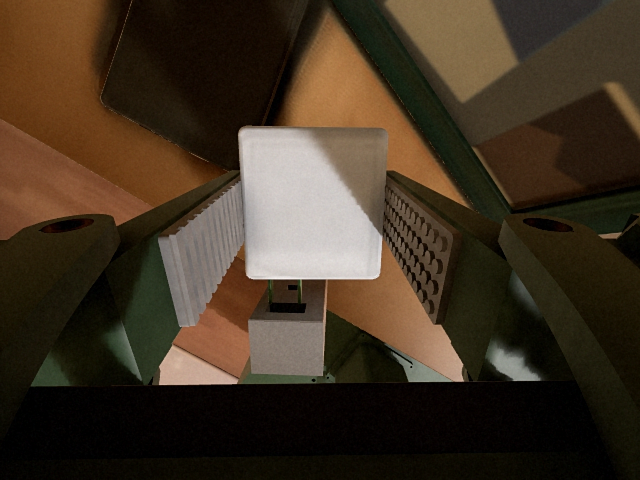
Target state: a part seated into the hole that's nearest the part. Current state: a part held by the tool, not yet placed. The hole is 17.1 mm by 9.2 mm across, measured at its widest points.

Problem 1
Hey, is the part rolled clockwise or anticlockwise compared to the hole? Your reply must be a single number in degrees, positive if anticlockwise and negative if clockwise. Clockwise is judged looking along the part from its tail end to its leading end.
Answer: 4
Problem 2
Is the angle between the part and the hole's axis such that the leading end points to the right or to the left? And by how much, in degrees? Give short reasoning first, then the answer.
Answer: Leading end at (285, 301)
50 mm back along its center line: (283, 187)
If it were straight, that would be at (282, 187)
The difference has a component of 0.9 px to the right
At about 2.49 px/mm, that's 0.9 / 2.49 = 0.4 mm
Its tail end leans asin(0.4 / 50) = 0° that way
Answer: 0 degrees
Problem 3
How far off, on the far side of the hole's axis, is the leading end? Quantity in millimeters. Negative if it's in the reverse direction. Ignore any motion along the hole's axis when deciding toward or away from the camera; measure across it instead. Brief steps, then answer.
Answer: Leading end at (285, 301), hole at (286, 307)
Gap along the axis ≈ 1.9 mm
Pushed straight in, it lands at (285, 304)
Its miss has a component of 2.7 px further from the camera
Scale that way ≈ 1.05 px/mm
Offset = 2.7 / 1.05 = 2.6 mm
Answer: 2.6
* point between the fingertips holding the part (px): (313, 198)
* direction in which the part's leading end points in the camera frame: [-0.01, 0.97, 0.23]
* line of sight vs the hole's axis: 63 degrees
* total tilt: 1 degree
